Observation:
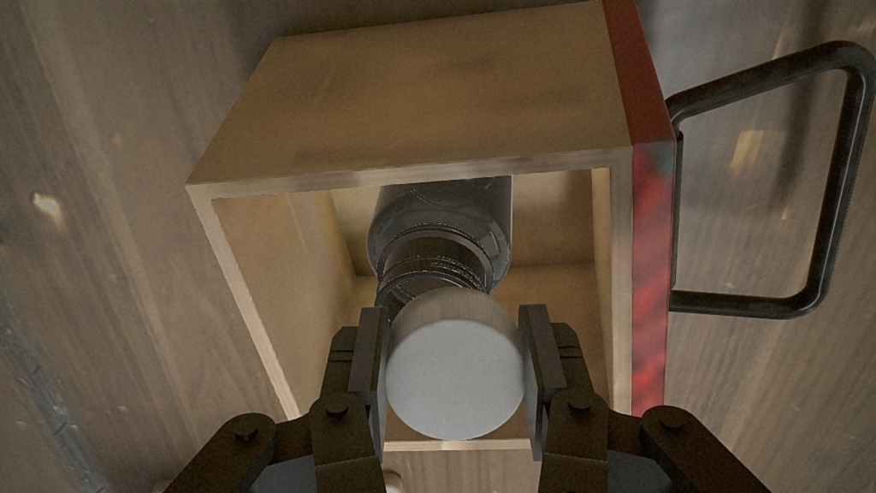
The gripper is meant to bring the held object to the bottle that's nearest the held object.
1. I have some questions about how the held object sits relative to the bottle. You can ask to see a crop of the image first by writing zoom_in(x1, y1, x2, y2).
zoom_in(350, 233, 610, 493)
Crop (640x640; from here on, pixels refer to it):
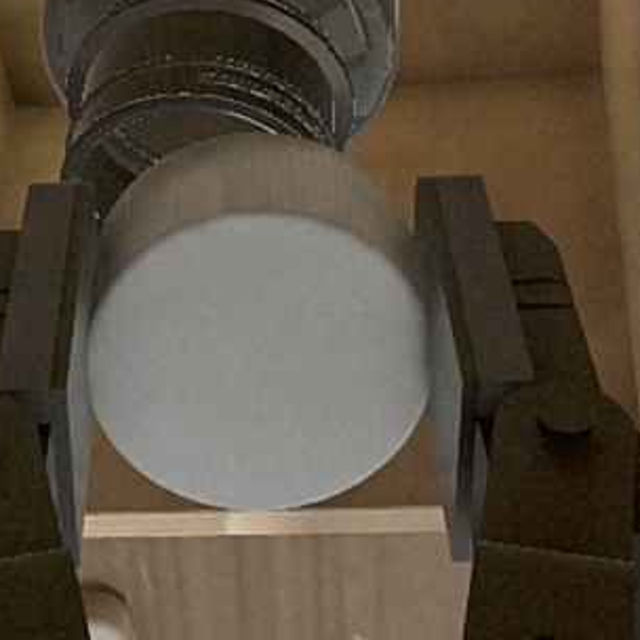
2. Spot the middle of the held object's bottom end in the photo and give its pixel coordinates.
(254, 278)
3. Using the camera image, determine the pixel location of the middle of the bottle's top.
(194, 206)
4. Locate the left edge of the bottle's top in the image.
(56, 189)
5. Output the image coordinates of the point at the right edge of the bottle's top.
(334, 223)
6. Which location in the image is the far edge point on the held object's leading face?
(240, 416)
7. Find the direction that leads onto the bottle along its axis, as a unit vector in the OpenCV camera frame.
[0.09, -0.63, 0.77]
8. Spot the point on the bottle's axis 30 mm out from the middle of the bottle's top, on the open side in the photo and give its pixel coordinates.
(166, 407)
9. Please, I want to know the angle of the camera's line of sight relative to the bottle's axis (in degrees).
45°
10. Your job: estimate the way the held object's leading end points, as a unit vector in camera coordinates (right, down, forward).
[-0.01, -0.37, 0.93]
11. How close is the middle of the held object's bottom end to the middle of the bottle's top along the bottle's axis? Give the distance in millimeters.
10.9 mm
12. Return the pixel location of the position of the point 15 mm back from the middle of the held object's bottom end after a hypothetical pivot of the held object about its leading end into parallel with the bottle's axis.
(244, 382)
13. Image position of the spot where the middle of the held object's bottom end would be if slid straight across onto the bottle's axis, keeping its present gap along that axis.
(185, 274)
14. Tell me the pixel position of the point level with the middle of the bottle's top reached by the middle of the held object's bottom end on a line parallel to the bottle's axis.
(261, 210)
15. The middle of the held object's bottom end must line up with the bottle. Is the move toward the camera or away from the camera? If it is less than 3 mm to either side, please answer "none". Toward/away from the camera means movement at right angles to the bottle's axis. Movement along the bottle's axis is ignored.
none
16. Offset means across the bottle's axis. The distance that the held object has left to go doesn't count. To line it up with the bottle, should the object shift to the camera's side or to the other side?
the other side
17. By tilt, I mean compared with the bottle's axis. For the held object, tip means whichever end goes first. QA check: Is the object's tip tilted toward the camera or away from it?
The tip is tilted 18° away from the camera.
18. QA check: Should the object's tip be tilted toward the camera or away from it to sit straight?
The tip should be tilted 18° toward the camera.
